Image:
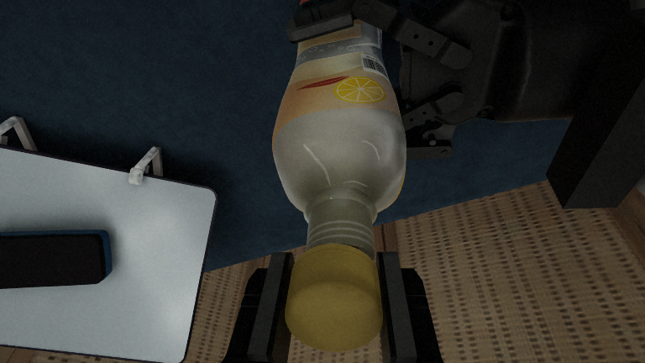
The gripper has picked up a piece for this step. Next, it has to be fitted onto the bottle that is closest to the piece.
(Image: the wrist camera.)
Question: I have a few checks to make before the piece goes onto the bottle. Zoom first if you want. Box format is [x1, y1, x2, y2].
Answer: [260, 213, 410, 363]
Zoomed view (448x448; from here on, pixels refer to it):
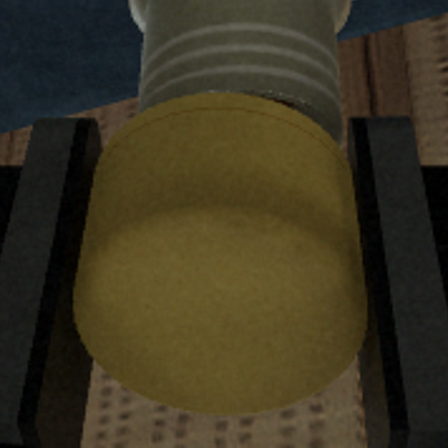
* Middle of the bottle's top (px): (239, 142)
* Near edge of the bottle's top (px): (240, 86)
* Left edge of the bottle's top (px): (135, 140)
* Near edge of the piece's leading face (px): (224, 90)
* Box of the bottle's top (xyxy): [135, 86, 343, 191]
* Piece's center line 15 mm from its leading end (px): (220, 297)
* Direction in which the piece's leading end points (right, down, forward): [0.06, -0.47, 0.88]
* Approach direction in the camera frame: [0.04, -0.74, 0.68]
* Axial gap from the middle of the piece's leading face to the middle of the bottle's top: 8 mm
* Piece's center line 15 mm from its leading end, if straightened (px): (221, 323)
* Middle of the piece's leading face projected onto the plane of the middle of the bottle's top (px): (224, 135)
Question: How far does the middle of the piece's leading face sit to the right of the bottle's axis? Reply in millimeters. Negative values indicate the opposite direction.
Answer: -2
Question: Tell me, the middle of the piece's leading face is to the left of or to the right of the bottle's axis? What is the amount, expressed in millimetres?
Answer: Left, 2 mm
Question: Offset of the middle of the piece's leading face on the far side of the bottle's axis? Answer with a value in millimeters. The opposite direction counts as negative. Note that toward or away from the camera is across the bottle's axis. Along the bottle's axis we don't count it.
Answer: -2
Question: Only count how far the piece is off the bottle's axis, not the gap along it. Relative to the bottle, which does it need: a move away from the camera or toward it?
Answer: away
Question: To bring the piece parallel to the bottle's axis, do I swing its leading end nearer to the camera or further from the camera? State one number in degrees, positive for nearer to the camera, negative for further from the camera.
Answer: 19.5
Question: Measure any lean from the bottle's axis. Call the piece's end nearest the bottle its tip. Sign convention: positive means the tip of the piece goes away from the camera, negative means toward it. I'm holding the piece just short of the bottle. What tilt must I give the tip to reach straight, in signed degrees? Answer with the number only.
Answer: -19.5
